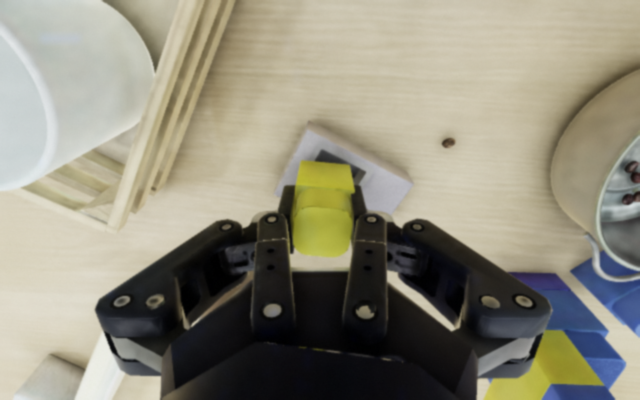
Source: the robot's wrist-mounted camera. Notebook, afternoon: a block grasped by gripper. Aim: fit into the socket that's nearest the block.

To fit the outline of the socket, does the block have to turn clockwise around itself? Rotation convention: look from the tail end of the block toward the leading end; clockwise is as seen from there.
yes
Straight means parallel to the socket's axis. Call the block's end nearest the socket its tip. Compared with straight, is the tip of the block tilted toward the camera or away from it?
The tip is tilted 2° away from the camera.
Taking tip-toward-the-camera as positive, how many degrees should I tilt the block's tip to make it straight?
2 degrees
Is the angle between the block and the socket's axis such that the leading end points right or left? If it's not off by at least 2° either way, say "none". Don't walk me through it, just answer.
none
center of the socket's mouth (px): (331, 181)
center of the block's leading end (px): (323, 185)
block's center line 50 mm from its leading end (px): (322, 224)
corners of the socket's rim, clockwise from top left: (321, 148), (366, 171), (341, 211), (298, 190)
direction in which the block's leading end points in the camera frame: [0.01, -0.44, 0.90]
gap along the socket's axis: 1.5 mm
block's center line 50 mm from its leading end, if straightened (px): (322, 227)
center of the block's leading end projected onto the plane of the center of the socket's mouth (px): (323, 184)
